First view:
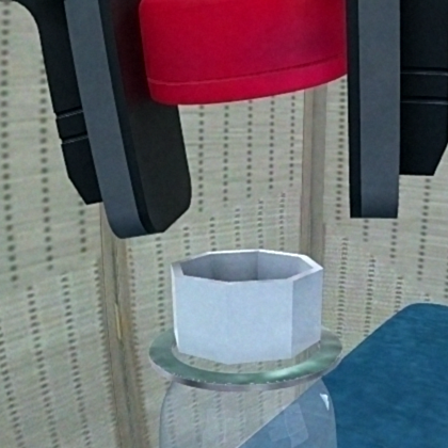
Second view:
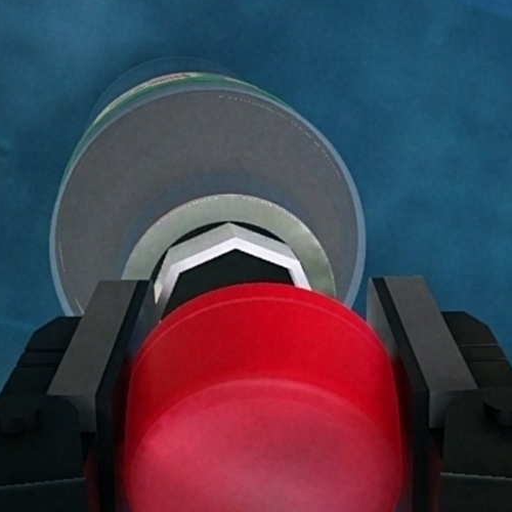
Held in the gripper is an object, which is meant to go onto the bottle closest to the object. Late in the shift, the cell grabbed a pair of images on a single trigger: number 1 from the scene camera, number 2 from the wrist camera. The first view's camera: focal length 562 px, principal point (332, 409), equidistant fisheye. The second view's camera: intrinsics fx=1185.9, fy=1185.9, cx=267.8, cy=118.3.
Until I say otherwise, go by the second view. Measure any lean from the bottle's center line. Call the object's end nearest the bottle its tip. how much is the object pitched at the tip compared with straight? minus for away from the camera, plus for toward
+18°
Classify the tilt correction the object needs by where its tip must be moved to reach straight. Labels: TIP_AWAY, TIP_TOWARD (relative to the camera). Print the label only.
TIP_AWAY
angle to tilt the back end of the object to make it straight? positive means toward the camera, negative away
+18°
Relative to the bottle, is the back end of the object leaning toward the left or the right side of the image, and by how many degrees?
Toward the left side, 11 degrees
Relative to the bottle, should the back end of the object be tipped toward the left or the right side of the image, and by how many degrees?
Toward the right side, 11 degrees
